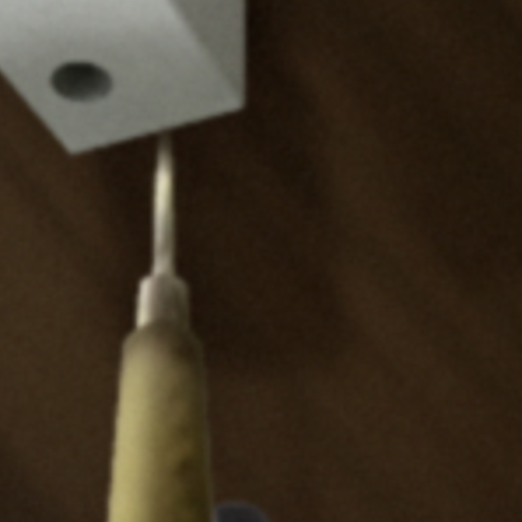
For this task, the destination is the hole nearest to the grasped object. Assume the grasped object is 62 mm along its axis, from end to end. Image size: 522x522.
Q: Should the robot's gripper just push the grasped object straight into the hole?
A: No. Shift the grasped object 8 mm to the left and 5 mm nearer to the camera. Then guide it straight in.
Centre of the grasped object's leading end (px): (165, 127)
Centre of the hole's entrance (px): (81, 82)
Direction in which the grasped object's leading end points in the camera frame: [0.02, -0.81, 0.59]
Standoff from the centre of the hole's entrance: 1 mm
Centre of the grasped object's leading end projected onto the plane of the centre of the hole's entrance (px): (165, 119)
